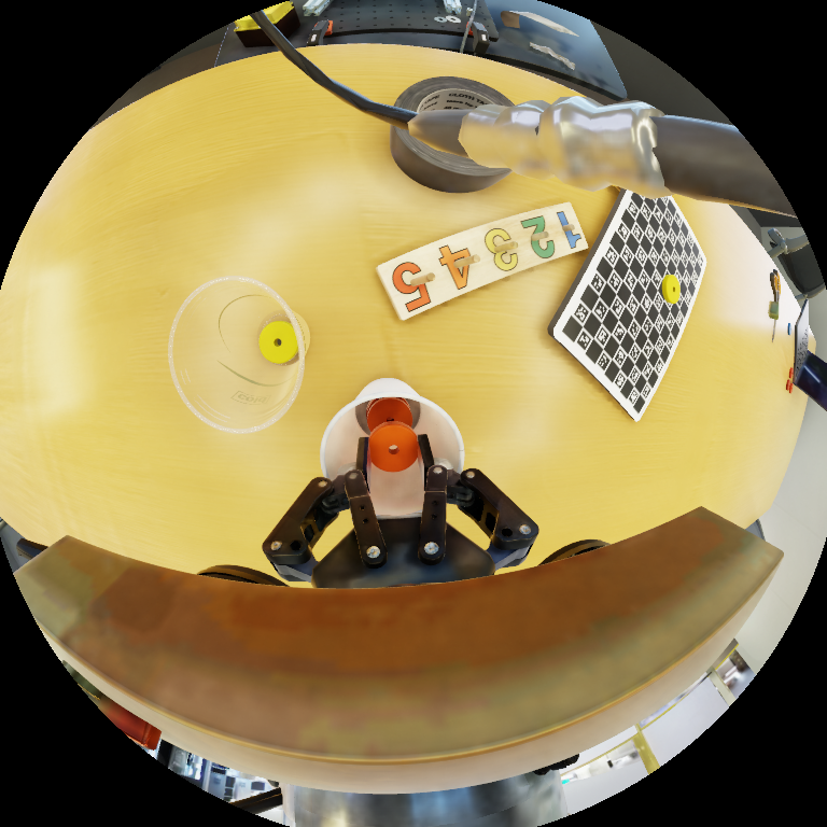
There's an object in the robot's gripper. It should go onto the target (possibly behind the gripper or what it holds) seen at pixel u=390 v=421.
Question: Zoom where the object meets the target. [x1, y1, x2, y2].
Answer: [350, 370, 460, 480]
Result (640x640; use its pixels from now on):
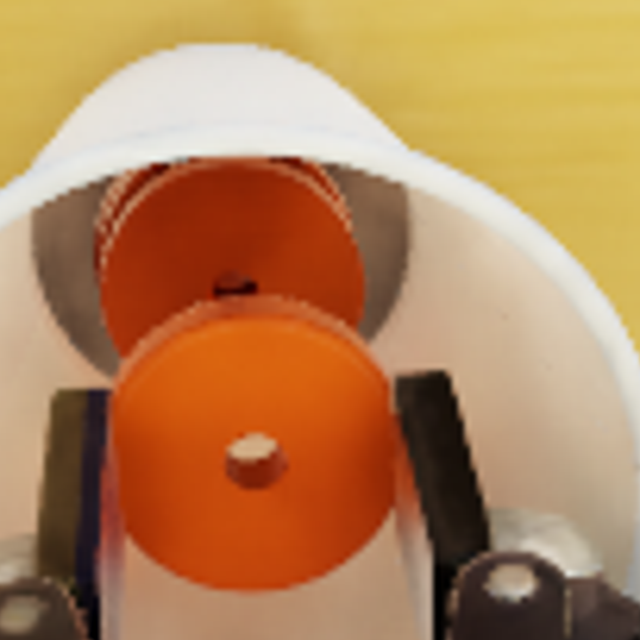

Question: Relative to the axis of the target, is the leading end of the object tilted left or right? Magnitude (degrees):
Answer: 0.9 degrees left

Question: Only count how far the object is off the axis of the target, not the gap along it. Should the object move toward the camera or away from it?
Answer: toward

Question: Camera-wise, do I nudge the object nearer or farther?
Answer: nearer

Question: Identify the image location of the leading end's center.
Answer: (250, 432)

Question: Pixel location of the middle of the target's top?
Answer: (234, 297)

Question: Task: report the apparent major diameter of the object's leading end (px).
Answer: 298

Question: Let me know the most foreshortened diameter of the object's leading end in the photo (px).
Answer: 270

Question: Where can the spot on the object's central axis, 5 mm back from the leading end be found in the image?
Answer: (253, 449)

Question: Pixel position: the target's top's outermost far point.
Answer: (247, 418)

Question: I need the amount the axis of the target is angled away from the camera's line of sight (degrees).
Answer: 20.3

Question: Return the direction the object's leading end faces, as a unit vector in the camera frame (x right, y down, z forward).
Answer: [-0.13, -0.31, 0.94]

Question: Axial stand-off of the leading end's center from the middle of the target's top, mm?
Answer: Hard to tell at this size: roughly 20 to 46 mm. A closer look would help.

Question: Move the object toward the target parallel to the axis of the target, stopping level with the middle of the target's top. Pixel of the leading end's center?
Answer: (240, 342)
